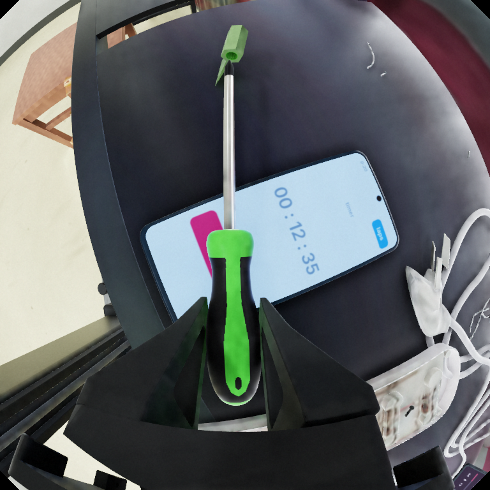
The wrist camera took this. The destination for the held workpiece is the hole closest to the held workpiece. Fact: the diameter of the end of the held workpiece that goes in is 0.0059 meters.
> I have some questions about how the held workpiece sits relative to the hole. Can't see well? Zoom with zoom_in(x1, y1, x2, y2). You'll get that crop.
zoom_in(170, 20, 270, 120)
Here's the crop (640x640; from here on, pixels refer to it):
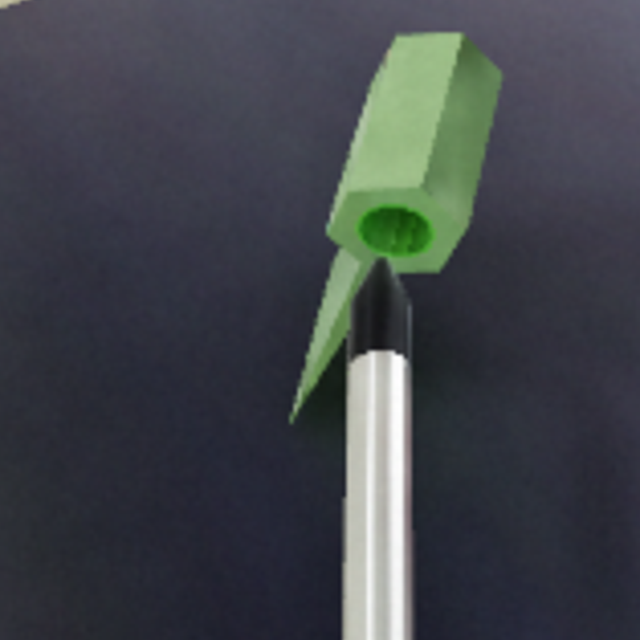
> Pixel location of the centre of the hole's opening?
(395, 231)
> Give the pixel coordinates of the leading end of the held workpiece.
(381, 261)
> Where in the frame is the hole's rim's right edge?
(431, 238)
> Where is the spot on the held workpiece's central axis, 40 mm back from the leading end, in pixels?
(377, 567)
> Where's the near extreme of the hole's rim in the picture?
(401, 207)
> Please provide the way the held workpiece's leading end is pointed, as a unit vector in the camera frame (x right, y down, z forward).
[-0.02, -1.00, 0.01]
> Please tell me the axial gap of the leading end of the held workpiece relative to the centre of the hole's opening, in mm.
8 mm
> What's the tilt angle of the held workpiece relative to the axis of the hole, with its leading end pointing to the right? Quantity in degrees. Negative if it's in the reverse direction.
-8
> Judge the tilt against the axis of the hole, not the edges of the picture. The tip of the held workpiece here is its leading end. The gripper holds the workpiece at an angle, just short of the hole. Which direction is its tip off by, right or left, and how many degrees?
Left, 8 degrees
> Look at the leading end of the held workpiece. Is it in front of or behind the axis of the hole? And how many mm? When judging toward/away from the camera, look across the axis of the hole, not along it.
in front, 2 mm
